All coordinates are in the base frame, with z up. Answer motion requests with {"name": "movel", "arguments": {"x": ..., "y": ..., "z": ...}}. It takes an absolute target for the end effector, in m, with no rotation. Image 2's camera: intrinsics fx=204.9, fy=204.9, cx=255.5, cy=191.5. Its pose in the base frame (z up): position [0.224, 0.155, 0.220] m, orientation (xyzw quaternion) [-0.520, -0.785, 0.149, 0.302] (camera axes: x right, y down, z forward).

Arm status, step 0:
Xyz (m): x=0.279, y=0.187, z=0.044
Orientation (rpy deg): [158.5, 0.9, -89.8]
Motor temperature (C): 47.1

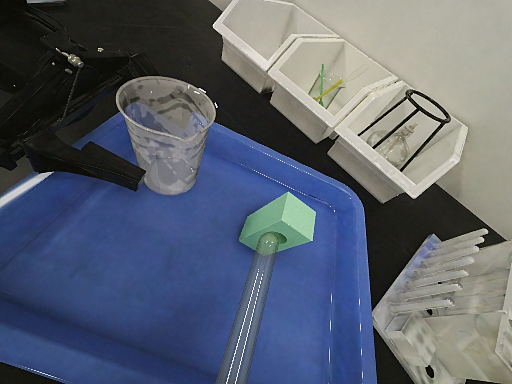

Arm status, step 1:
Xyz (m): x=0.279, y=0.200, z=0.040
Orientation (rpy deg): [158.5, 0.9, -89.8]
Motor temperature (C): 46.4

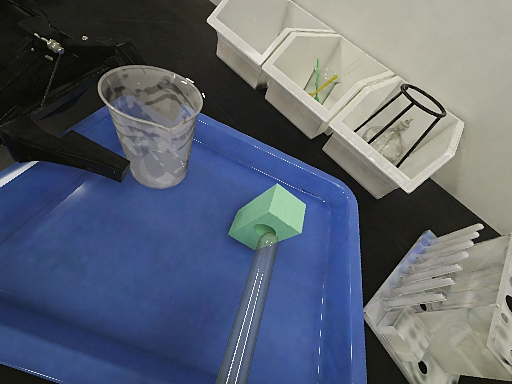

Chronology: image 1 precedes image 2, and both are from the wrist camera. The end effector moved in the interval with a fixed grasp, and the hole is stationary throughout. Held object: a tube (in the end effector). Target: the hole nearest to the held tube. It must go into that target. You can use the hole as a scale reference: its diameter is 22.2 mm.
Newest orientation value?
[158.5, 0.9, -89.8]

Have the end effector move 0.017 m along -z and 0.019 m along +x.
{"name": "movel", "arguments": {"x": 0.298, "y": 0.200, "z": 0.023}}
